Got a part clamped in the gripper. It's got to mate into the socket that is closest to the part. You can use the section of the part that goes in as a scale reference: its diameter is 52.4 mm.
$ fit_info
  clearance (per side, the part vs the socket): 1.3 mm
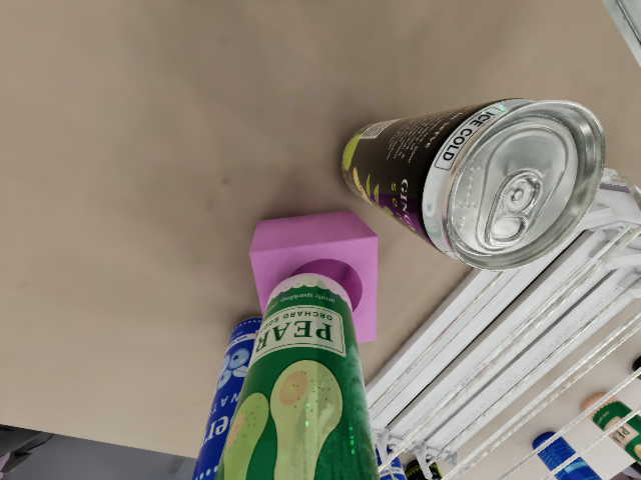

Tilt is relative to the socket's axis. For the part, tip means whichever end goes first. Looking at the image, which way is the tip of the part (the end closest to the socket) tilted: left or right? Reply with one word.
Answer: right
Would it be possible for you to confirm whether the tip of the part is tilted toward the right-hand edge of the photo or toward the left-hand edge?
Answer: It is tilted toward the right-hand edge.
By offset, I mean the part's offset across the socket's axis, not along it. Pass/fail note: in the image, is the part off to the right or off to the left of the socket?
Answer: Off to the left
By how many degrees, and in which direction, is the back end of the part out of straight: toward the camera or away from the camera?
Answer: 2°, away from the camera
